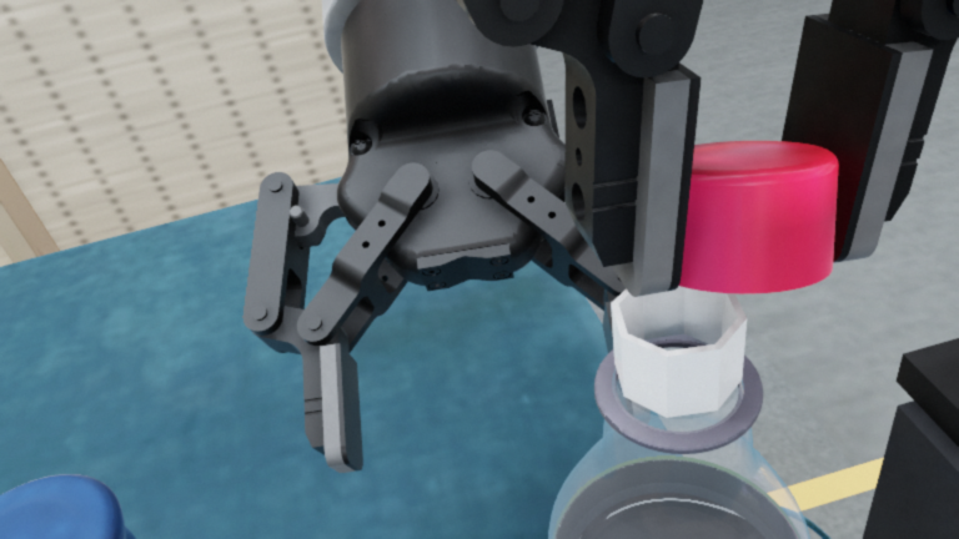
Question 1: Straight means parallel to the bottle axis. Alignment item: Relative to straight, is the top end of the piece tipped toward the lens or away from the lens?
The top end is tipped 20° away from the lens.

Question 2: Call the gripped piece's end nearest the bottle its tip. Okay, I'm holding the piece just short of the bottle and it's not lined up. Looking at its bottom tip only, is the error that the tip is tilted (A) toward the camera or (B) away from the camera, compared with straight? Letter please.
A

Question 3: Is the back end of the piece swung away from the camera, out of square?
Yes

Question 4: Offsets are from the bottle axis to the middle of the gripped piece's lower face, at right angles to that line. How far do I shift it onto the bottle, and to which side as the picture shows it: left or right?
10.1 mm to the left

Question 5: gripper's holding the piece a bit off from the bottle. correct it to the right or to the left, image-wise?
to the left

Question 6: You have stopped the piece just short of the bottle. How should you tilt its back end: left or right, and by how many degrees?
Right, 2°
